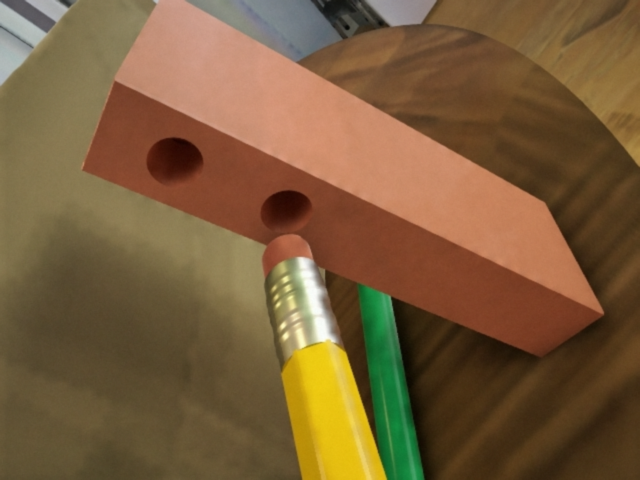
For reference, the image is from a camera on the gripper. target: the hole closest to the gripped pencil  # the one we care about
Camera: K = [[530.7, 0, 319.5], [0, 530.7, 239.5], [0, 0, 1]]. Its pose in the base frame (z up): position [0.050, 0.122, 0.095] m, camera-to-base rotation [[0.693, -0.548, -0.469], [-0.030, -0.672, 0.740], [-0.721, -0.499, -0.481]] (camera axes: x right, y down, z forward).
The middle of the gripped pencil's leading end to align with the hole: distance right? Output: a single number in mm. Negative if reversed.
0.1
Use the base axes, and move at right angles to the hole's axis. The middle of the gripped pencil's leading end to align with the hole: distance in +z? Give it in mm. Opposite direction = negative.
-1.8
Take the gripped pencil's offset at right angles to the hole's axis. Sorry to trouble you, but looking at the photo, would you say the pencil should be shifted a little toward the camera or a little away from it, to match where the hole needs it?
away
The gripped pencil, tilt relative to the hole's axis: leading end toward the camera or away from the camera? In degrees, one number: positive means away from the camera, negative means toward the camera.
3
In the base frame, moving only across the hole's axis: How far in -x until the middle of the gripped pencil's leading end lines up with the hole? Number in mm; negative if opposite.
1.9
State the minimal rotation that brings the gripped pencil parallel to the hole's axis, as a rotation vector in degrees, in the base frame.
[-7, 0, -9]
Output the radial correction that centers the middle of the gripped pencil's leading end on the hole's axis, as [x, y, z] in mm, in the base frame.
[-1.9, 0.0, -1.8]
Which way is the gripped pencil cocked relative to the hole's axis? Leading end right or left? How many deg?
left, 11°
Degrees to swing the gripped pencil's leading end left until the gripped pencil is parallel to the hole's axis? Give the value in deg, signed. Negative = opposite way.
-11
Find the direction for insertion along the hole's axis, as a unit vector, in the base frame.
[0.01, 1.00, 0.00]
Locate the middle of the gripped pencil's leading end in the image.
(284, 250)
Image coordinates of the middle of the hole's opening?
(286, 212)
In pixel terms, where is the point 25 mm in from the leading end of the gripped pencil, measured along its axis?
(328, 419)
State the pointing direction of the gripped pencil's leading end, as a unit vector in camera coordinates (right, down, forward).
[-0.22, -0.63, 0.74]
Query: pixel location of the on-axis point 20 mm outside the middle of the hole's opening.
(282, 316)
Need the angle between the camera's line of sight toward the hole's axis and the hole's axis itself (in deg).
40°
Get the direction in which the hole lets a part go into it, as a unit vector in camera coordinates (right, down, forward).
[-0.02, -0.68, 0.74]
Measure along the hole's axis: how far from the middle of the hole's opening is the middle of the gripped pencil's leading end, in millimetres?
11.1 mm
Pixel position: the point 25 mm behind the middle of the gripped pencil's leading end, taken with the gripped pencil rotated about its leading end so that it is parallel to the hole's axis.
(277, 430)
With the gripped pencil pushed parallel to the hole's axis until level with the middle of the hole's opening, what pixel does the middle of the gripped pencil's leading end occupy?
(286, 198)
